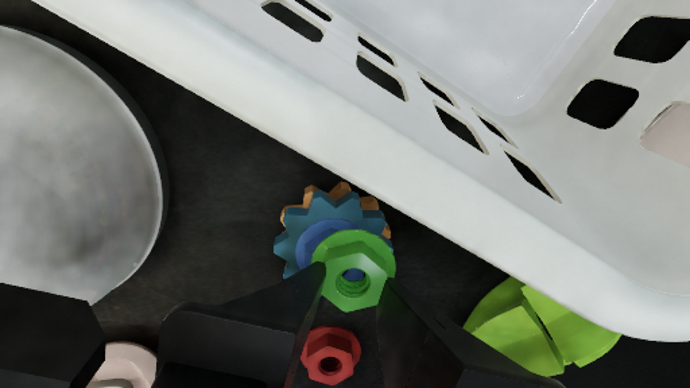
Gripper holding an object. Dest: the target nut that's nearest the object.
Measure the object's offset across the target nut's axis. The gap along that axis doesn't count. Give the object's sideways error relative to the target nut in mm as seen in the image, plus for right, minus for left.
+8 mm
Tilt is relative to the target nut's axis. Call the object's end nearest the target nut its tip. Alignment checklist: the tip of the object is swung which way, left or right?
right
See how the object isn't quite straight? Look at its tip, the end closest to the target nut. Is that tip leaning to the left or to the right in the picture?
Right
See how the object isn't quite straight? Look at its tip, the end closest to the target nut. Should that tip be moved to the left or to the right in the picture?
Left
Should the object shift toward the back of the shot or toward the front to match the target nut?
Toward the back
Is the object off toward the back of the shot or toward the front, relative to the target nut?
Toward the front
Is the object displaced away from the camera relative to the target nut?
No
